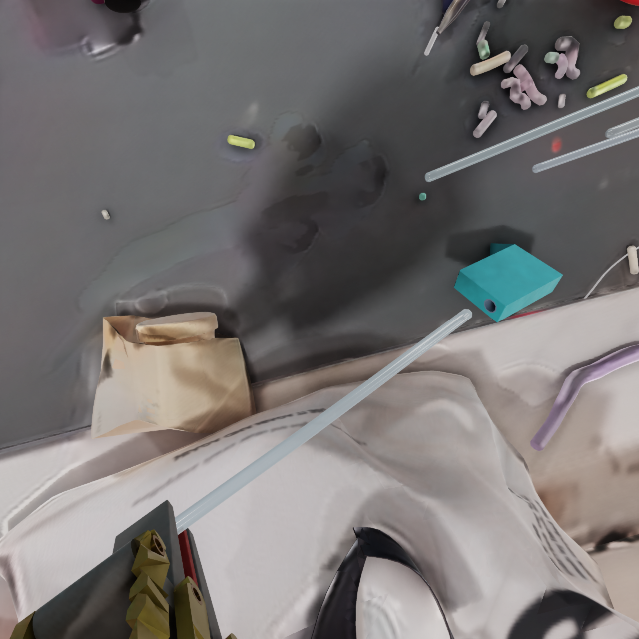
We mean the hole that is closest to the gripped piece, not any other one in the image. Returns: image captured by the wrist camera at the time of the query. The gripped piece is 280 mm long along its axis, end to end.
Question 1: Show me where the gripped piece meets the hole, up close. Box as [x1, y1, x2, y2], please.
[410, 260, 520, 370]
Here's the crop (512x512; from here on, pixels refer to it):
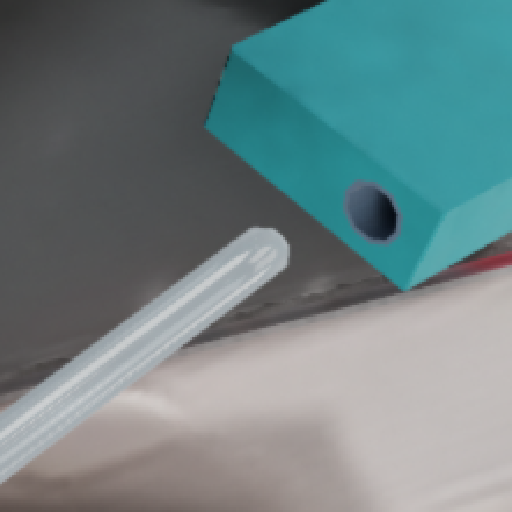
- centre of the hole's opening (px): [372, 212]
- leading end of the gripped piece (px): [276, 241]
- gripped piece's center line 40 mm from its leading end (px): [65, 400]
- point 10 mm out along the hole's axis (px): [319, 241]
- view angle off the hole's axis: 48°
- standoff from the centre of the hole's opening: 1.69 cm
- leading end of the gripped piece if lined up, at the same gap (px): [281, 261]
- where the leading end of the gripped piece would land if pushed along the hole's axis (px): [367, 192]
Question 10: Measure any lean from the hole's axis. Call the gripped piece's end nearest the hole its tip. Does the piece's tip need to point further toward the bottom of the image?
Yes
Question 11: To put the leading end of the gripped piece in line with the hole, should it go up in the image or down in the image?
down
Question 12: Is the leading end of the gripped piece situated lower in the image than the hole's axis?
no
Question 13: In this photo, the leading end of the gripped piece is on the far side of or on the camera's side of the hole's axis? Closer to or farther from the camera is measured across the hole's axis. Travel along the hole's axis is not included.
camera's side
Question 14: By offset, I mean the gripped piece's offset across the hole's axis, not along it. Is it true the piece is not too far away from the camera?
Yes
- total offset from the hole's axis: 0.29 cm
